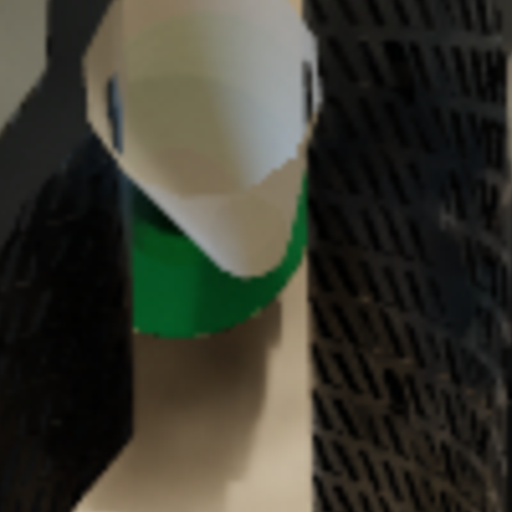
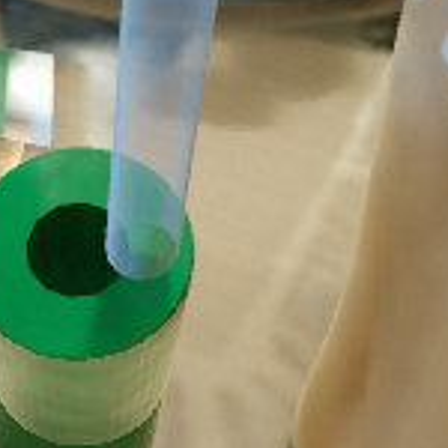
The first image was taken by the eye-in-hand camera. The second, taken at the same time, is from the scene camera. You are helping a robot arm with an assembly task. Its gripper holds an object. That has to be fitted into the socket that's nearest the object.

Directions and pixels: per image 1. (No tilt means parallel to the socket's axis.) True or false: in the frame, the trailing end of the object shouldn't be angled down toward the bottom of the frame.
False

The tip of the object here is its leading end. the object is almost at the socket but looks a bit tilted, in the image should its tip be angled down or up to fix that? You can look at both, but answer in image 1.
its tip should be angled up.

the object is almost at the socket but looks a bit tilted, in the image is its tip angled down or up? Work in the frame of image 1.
its tip is angled down.

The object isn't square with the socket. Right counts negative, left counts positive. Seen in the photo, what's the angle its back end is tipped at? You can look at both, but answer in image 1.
-2°

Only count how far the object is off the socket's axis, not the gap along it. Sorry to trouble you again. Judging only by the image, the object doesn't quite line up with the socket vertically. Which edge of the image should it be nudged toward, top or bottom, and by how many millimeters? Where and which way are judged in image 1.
Top, 2.1 mm

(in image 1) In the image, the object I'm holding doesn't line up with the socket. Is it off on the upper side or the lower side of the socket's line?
lower

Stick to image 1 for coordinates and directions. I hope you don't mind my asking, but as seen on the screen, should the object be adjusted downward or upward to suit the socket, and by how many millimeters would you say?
Upward, 2.1 mm

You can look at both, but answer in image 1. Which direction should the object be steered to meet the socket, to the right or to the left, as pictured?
It should be steered to the left.

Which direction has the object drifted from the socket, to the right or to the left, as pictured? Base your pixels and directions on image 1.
It has drifted to the right.
